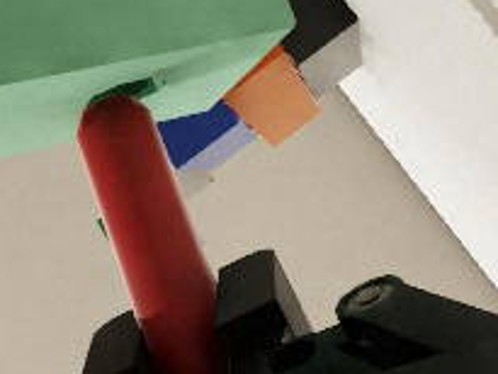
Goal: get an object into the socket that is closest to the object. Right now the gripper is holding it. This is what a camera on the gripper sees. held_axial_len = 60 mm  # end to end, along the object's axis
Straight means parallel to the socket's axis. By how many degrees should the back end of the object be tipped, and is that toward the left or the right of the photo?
4°, toward the left.
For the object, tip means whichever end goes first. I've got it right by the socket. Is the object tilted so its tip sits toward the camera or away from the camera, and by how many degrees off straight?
Tip away from the camera, 4°
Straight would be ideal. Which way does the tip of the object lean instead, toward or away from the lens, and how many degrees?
Away from the lens, 4°
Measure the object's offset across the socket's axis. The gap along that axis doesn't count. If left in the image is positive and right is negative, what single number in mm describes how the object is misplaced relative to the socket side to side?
+3 mm
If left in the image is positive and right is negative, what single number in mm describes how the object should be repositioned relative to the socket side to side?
-3 mm
